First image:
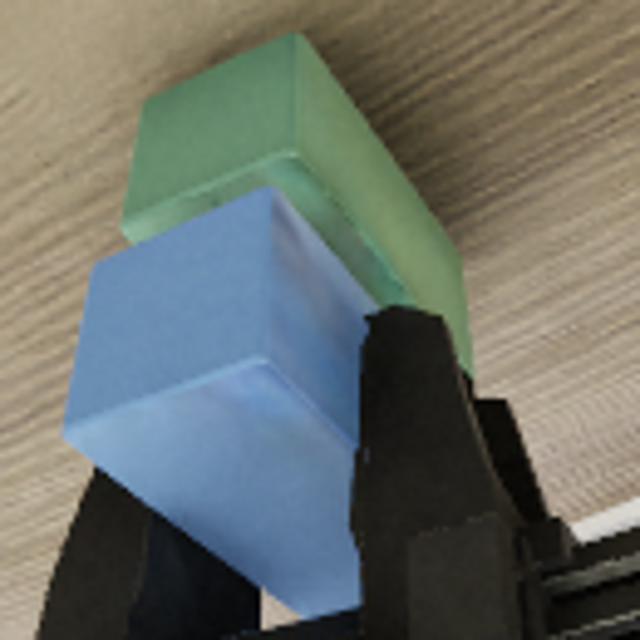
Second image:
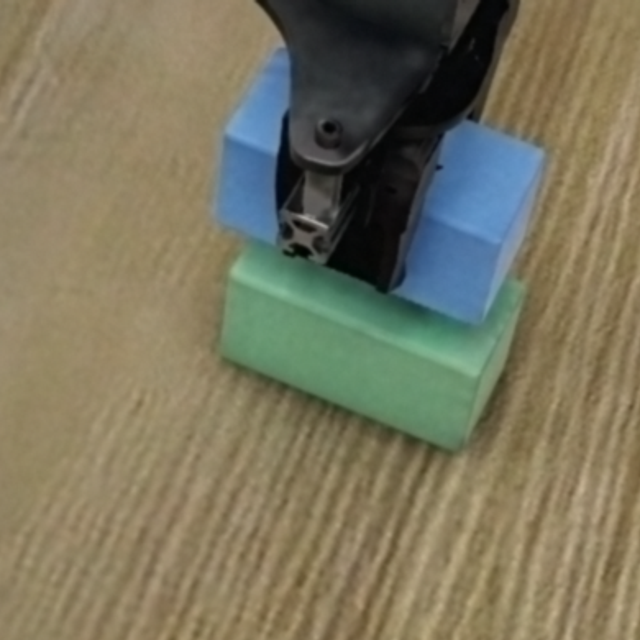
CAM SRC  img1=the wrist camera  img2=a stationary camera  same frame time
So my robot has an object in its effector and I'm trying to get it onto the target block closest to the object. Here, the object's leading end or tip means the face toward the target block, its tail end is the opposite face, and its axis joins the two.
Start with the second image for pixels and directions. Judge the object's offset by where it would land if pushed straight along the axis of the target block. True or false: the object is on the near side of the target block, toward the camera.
False
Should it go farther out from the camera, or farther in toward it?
Farther in toward the camera, 2.4 mm.
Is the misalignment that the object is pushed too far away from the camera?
Yes
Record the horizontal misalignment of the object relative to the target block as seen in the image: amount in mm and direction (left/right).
3.4 mm left
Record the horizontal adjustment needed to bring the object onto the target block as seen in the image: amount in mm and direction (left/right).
3.4 mm right
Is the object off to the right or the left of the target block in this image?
The left
